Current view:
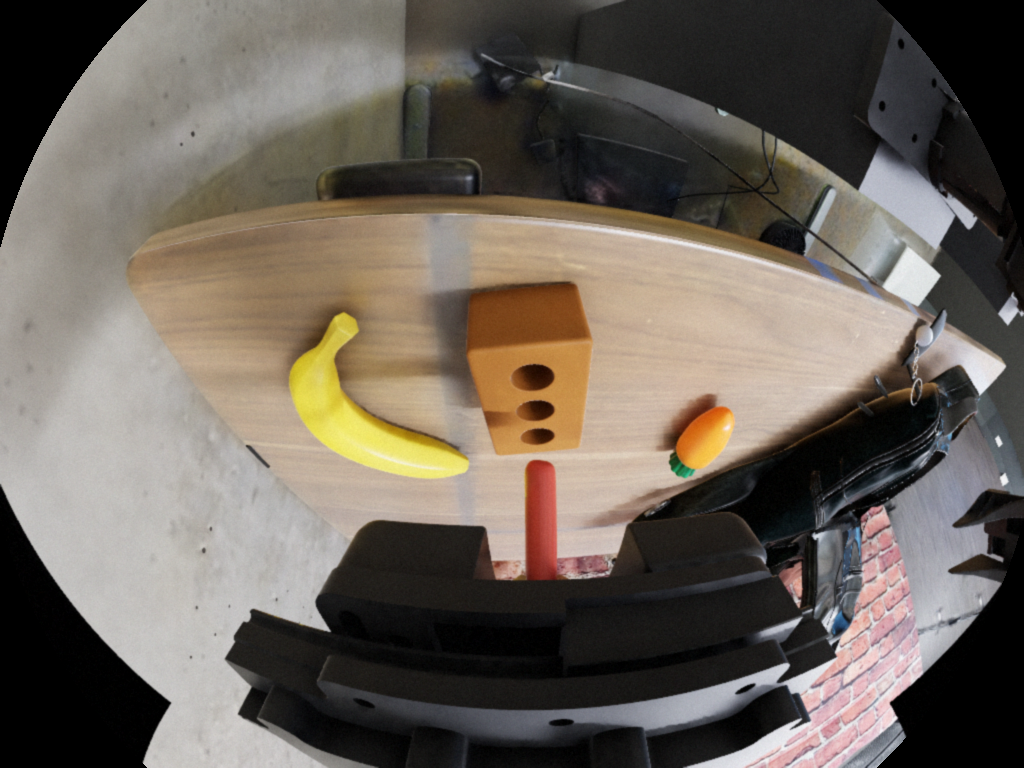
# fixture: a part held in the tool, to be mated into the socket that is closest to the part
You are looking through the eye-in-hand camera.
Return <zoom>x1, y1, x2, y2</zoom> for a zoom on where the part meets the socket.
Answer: <zoom>410, 330, 680, 600</zoom>
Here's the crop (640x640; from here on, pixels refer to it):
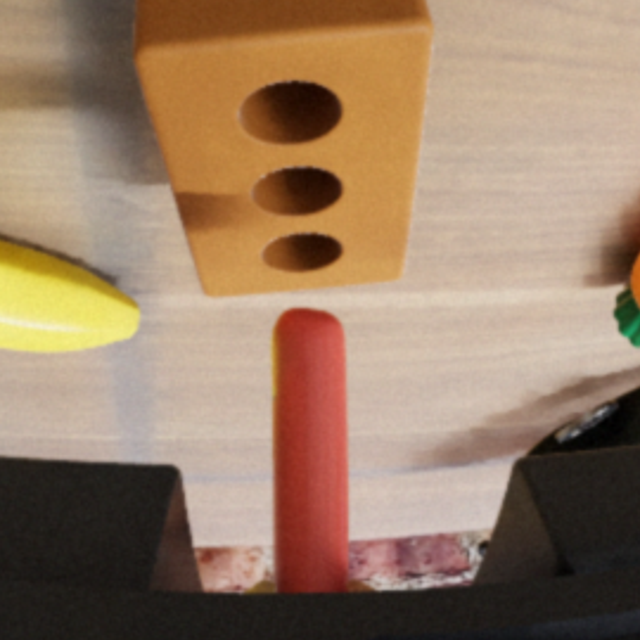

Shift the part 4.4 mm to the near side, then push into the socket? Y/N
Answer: No. Tilt the part's tail end 7.9 degrees right, pivoting on its leading end. Then make that move, and push it straight in.

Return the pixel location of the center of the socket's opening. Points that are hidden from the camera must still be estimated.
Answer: x=296, y=192

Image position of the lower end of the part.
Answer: x=307, y=313

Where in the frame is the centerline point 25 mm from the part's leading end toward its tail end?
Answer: x=299, y=427

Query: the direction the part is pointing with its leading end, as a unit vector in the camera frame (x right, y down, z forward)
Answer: [0.09, -0.78, 0.62]

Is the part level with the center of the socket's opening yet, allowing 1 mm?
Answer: No

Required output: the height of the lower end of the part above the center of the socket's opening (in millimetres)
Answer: 27.3 mm

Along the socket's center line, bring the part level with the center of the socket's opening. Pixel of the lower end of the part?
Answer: x=297, y=203

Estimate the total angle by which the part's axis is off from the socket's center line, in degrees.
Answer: 8.0 degrees
